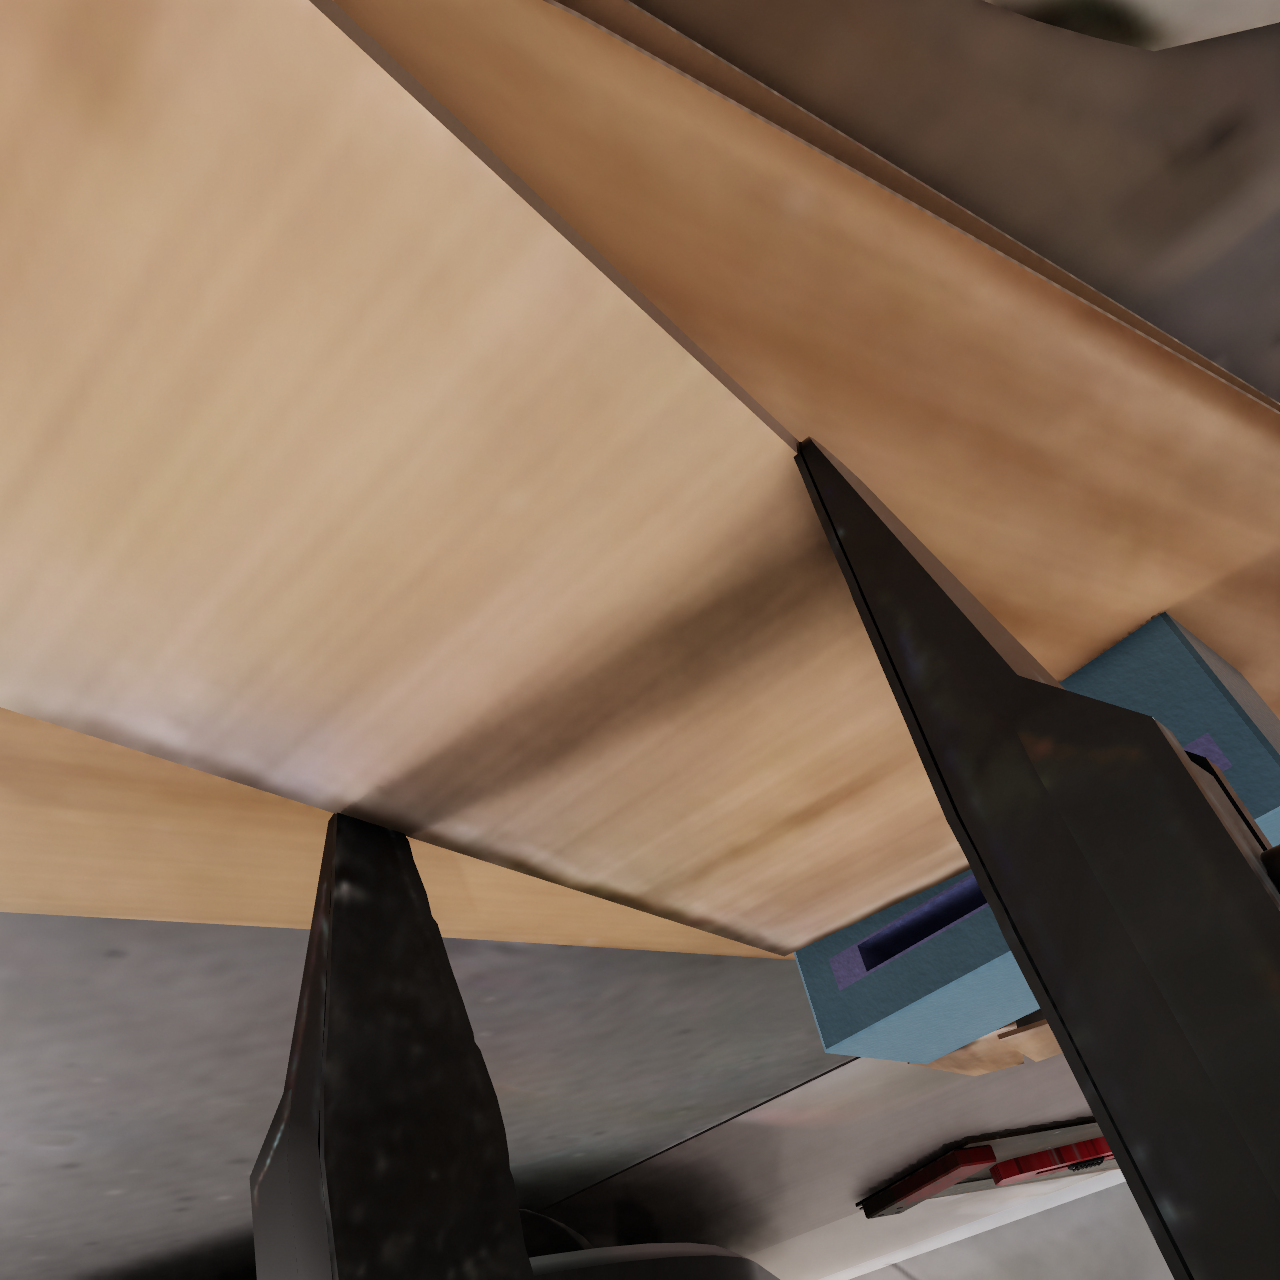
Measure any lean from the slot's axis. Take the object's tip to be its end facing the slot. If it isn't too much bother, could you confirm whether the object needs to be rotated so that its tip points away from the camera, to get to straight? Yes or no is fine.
No

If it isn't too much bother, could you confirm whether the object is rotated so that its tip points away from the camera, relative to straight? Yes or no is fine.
Yes

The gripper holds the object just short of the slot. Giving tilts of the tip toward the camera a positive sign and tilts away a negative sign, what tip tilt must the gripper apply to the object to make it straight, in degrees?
+5°

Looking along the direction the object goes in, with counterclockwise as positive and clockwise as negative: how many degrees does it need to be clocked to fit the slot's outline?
3°

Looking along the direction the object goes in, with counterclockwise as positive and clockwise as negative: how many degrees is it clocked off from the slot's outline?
-3°

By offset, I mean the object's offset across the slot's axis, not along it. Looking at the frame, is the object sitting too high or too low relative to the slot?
Too low

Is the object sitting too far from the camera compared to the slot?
No

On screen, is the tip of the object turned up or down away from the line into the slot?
down

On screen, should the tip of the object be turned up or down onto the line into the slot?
up
